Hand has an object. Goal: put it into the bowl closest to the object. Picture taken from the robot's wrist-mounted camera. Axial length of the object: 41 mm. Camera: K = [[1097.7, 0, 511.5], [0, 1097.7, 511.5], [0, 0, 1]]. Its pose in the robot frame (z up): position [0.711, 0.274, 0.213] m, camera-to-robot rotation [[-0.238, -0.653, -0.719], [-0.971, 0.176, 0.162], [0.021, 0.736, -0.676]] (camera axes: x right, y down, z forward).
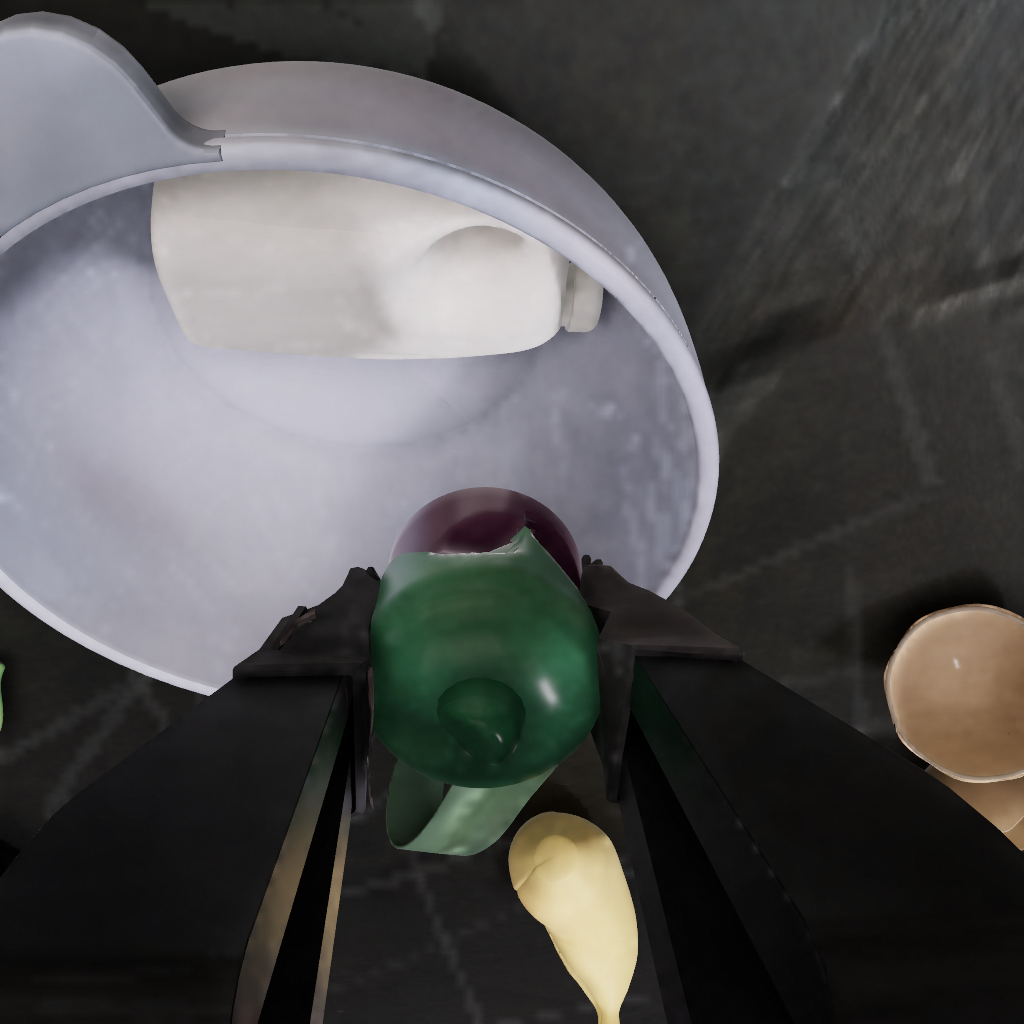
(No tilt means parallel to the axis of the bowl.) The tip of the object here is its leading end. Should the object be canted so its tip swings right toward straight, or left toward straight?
Left
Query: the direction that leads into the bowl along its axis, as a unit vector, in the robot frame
[0.00, 0.00, -1.00]
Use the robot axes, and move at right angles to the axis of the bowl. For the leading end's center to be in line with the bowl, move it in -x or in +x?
+x
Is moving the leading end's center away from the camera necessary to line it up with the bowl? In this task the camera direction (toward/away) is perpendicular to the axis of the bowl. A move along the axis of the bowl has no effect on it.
yes
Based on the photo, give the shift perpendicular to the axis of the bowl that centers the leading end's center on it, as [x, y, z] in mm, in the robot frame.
[2.5, 24.7, 0.0]
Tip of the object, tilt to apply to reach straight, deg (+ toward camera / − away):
23°
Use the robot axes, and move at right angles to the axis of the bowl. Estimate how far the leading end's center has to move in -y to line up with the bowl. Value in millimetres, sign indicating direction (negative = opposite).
-25
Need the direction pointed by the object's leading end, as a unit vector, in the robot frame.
[-0.39, 0.09, -0.92]
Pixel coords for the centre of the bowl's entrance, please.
(326, 505)
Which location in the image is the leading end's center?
(484, 572)
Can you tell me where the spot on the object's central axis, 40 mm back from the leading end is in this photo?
(483, 740)
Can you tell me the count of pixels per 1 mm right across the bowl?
6.5
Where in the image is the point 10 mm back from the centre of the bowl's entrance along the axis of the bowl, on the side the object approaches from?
(319, 554)
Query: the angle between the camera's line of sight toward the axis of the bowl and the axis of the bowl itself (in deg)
48°
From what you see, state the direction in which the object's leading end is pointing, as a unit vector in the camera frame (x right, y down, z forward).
[-0.02, -0.41, 0.91]
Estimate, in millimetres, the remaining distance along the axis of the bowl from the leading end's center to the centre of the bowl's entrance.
17 mm
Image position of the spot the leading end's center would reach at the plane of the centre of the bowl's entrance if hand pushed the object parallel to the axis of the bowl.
(484, 487)
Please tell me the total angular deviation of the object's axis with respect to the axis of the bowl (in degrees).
24°
